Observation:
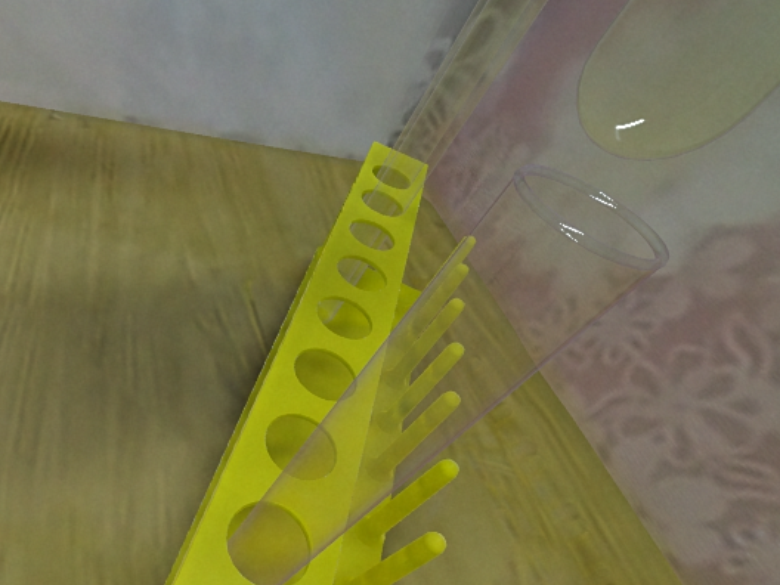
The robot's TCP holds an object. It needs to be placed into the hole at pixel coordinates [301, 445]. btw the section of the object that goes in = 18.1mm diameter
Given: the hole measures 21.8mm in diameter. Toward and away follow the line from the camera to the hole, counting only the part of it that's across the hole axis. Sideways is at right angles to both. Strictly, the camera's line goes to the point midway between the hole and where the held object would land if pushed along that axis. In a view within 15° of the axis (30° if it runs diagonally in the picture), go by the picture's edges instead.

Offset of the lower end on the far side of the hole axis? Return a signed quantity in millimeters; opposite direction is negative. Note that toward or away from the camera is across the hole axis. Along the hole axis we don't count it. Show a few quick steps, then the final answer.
Lower end at (606, 149), hole at (301, 445)
Gap along the axis ≈ 96.5 mm
Pushed straight in, it lands at (318, 480)
Its miss has a component of 16.5 px towards the camera
Scale that way ≈ 2.79 px/mm
Offset = 16.5 / 2.79 = 5.9 mm
Answer: -5.9
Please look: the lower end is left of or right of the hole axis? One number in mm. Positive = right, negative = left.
9.7
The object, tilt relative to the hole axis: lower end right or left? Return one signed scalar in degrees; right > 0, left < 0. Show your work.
Lower end at (606, 149)
10 mm back along its center line: (678, 67)
If it were straight, that would be at (677, 67)
The difference has a component of 0.4 px right
At about 9.29 px/mm, that's 0.4 / 9.29 = 0.0 mm
Its upper end leans asin(0.0 / 10) = 0° that way
Answer: 0
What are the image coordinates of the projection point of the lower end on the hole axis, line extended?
(548, 105)
